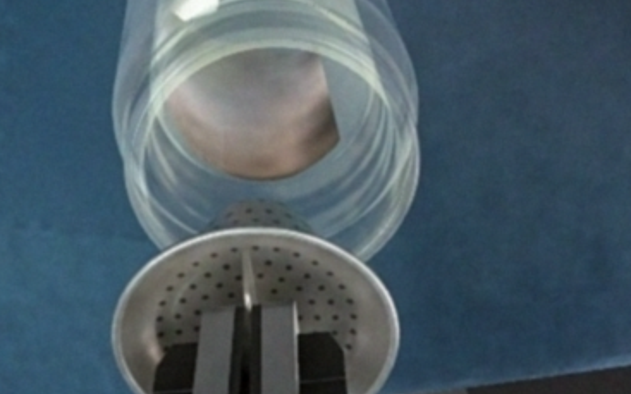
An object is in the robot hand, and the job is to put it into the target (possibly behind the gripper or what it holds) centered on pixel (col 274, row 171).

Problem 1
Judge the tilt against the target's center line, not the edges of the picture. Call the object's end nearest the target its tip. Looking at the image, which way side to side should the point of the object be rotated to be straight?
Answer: Left
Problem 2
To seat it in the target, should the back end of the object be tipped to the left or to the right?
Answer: right
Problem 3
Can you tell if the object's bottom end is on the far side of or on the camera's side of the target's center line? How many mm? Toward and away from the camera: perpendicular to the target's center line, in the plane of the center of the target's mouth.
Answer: 8 mm to the far side
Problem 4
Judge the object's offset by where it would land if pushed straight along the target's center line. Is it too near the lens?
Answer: No
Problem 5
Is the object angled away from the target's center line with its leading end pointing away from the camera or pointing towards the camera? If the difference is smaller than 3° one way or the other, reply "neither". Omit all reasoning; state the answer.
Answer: Towards
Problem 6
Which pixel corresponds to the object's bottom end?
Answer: (258, 244)
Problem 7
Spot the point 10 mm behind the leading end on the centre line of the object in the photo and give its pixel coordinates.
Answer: (258, 278)
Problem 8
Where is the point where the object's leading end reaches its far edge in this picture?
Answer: (264, 289)
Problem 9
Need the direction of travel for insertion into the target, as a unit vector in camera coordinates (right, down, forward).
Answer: [-0.12, -0.50, 0.86]
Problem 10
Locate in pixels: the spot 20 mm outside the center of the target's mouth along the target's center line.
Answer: (281, 224)
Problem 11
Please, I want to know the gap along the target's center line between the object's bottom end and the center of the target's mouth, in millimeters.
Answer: 12
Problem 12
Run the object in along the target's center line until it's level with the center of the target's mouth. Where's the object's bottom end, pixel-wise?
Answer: (256, 212)
